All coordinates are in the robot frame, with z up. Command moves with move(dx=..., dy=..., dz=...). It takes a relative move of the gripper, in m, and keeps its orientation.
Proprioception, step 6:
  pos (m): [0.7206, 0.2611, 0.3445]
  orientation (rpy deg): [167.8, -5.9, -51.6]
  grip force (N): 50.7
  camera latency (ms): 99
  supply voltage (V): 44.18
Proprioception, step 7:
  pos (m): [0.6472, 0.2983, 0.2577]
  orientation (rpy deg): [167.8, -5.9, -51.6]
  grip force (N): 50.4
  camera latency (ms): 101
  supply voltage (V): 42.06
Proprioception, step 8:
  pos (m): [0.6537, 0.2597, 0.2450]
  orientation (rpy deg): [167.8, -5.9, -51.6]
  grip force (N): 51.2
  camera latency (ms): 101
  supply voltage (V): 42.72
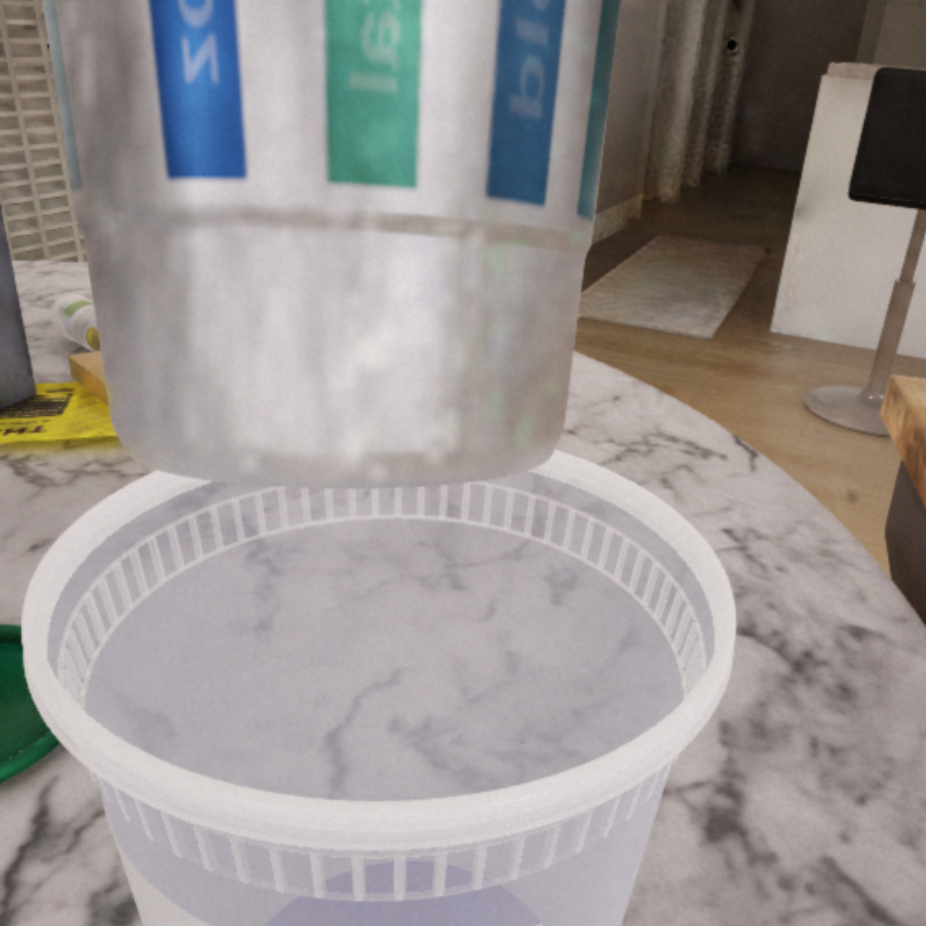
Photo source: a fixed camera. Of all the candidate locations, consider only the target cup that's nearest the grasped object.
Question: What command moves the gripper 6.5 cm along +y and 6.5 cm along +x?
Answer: move(dx=0.0650, dy=0.0650, dz=0.0000)

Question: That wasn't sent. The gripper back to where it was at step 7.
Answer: move(dx=-0.0065, dy=0.0386, dz=0.0127)
